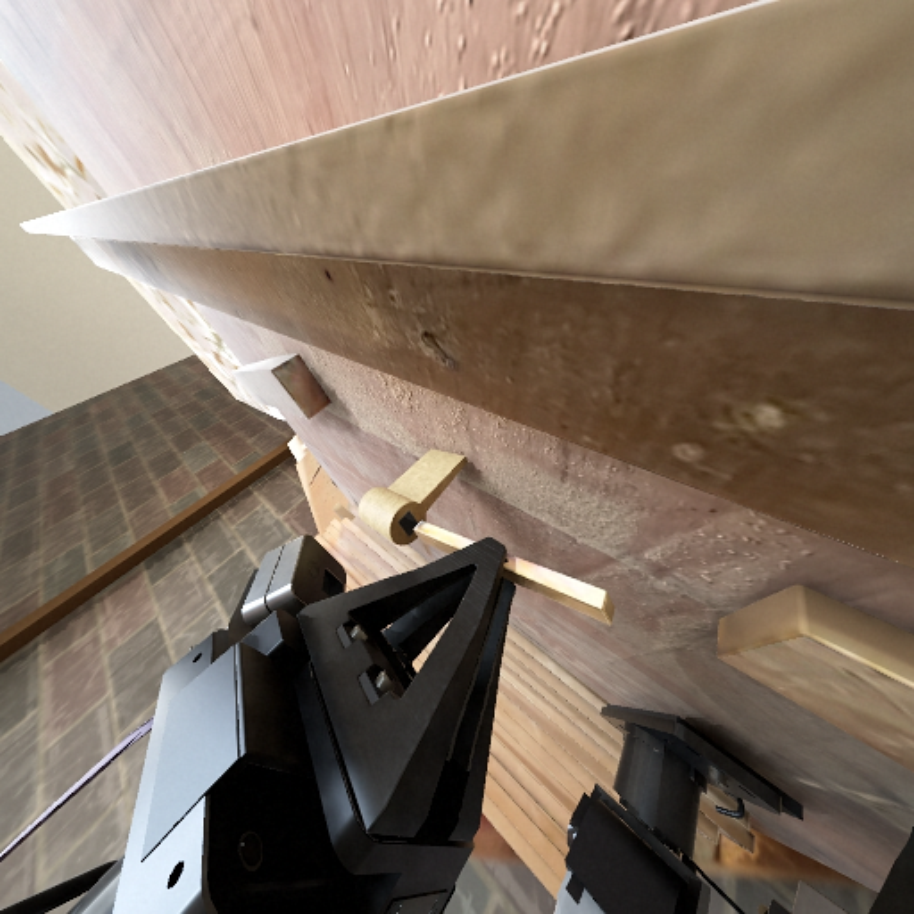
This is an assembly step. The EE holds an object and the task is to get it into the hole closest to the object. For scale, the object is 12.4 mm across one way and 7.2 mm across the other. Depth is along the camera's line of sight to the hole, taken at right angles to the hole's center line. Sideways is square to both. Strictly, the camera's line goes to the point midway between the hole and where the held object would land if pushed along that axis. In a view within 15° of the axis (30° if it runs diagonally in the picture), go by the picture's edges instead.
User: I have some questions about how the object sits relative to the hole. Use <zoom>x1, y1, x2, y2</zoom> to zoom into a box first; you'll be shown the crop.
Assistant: <zoom>340, 460, 520, 640</zoom>
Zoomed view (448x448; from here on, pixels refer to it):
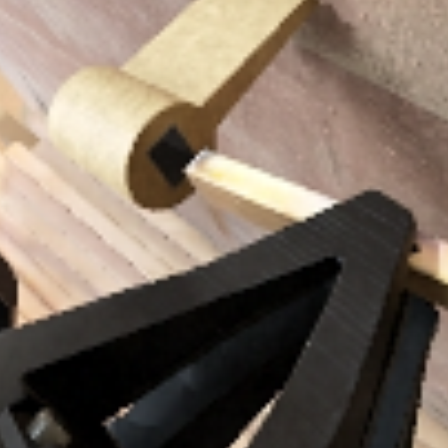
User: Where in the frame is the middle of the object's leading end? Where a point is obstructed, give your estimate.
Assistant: [202, 174]
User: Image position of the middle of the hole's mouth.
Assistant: [174, 157]
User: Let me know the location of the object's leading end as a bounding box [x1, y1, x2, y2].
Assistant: [181, 146, 222, 202]
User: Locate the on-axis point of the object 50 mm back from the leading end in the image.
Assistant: [376, 246]
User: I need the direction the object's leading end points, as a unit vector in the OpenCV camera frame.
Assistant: [-0.75, -0.09, 0.65]
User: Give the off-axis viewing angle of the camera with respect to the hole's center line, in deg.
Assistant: 43°
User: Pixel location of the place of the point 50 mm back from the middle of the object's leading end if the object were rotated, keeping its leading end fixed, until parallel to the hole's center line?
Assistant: [369, 268]
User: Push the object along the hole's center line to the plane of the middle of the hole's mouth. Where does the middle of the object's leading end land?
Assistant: [172, 158]
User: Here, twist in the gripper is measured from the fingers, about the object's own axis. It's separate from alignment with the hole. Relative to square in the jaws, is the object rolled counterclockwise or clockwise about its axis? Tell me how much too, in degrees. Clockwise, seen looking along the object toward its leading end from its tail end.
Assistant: Unclear from this view: probably between 19° clockwise and 11° counterclockwise. A closer look or another angle would help.
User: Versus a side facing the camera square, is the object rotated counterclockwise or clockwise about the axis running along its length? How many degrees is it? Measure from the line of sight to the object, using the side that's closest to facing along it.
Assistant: Hard to tell from this view: probably between 46° clockwise and 17° clockwise. I'd look again from closer, or from another side.
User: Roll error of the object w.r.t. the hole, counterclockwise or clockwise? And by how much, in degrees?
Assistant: Hard to tell from this view: somewhere between 11° clockwise and 19° counterclockwise. A closer look or another angle would help.
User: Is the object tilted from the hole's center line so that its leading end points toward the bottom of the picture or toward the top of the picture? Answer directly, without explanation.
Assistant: Down
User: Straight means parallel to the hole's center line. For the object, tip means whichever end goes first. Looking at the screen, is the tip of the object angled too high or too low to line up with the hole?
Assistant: Too low
